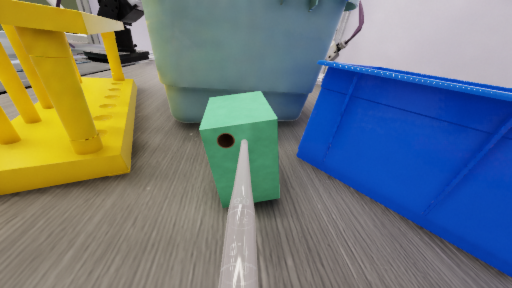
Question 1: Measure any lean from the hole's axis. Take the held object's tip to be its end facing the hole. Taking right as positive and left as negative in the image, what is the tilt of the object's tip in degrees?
5°
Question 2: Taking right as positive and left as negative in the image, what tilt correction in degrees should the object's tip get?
-5°
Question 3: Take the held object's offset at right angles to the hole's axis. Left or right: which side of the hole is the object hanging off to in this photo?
right
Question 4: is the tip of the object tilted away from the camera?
yes
